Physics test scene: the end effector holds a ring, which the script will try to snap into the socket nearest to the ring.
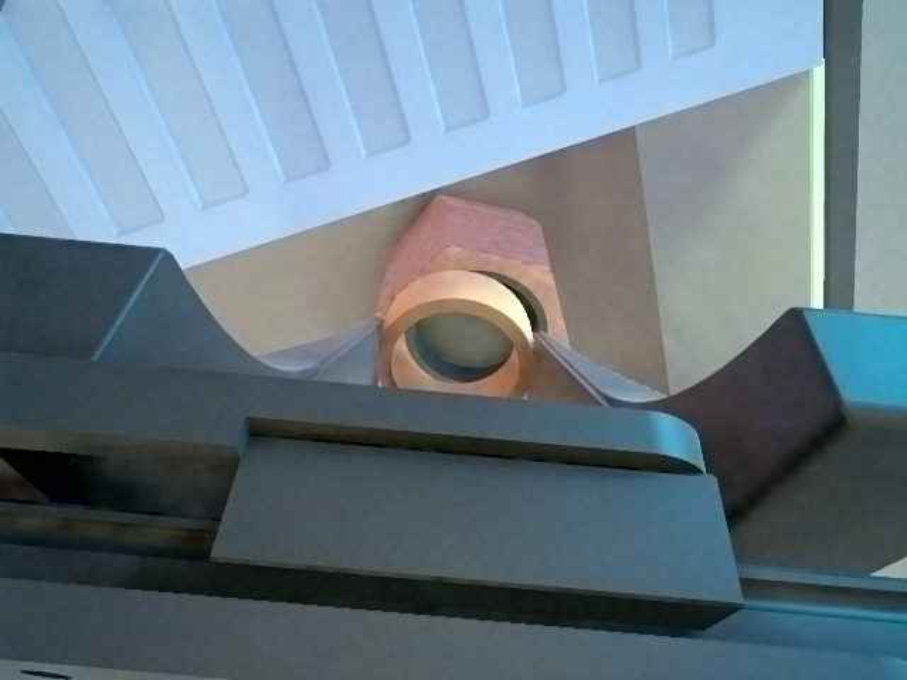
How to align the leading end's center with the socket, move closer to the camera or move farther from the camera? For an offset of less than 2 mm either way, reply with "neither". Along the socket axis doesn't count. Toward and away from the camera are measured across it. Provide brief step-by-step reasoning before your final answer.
Leading end at [457, 336], socket at [475, 334]
Gap along the axis ≈ 27.0 mm
Pushed straight in, it lands at [458, 288]
Its miss has a component of 45.8 px closer to the camera
Scale that way ≈ 2.63 px/mm
Offset = 45.8 / 2.63 = 17.4 mm
=> farther
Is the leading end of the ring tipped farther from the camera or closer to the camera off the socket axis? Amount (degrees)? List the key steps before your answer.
If it were straight, the ring would be seen about 34° from end-on
It's seen about 32° from end-on
Its tail end leans 34 - 32 = 2° closer to the camera, so its leading end points farther from the camera
=> 2° farther
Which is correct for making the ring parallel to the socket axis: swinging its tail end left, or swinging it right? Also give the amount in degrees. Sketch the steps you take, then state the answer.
Leading end at [457, 336]
10 mm back along its center line: [455, 355]
If it were straight, that would be at [456, 357]
The difference has a component of 0.8 px left
At about 3.78 px/mm, that's 0.8 / 3.78 = 0.2 mm
Its tail end leans asin(0.2 / 10) = 1° that way, so its leading end points right
=> 1° right
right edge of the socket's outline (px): [539, 334]
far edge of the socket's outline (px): [475, 383]
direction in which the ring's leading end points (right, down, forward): [0.04, -0.53, 0.85]
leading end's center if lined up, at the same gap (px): [476, 385]
